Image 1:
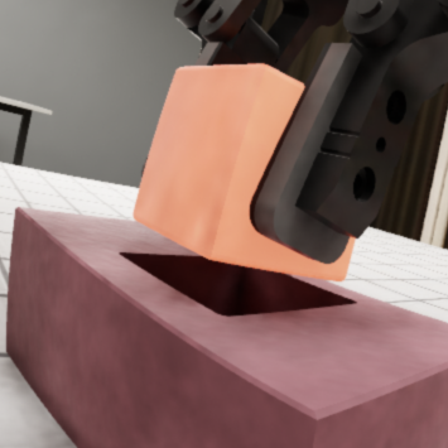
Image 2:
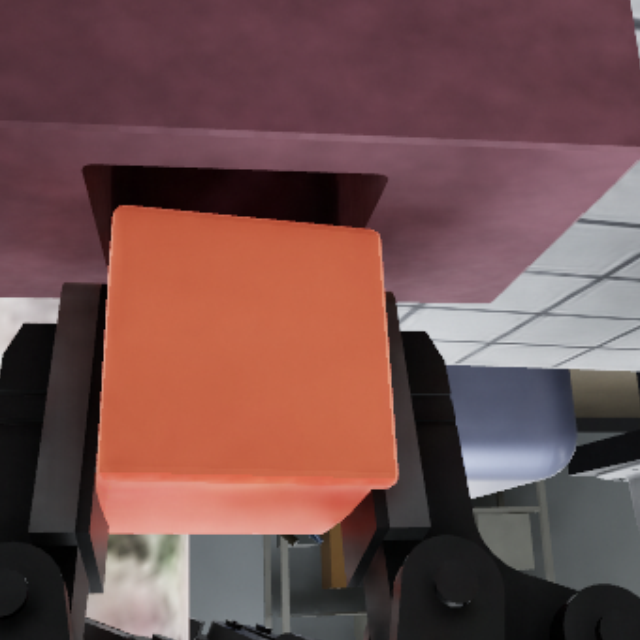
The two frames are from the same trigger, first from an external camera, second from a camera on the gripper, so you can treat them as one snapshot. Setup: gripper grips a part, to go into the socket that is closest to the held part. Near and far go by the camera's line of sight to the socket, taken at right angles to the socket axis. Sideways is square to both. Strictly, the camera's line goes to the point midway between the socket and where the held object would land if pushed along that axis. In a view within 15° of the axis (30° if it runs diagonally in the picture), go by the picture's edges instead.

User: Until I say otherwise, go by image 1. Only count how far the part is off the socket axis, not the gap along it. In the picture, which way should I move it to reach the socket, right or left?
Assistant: right

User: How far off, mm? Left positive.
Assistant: 1.5 mm

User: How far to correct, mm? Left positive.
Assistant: -1.5 mm

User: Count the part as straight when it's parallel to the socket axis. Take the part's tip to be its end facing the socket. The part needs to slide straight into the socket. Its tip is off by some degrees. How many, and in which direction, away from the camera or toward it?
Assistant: 5 degrees, toward the camera.

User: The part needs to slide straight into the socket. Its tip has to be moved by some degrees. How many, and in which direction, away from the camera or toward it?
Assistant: 5 degrees, away from the camera.

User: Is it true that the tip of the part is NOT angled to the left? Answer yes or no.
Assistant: no

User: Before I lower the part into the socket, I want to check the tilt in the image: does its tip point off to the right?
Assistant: No

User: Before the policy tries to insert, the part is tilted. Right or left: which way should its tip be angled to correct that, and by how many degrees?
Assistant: Right, 4 degrees

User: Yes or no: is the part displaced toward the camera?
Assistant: Yes
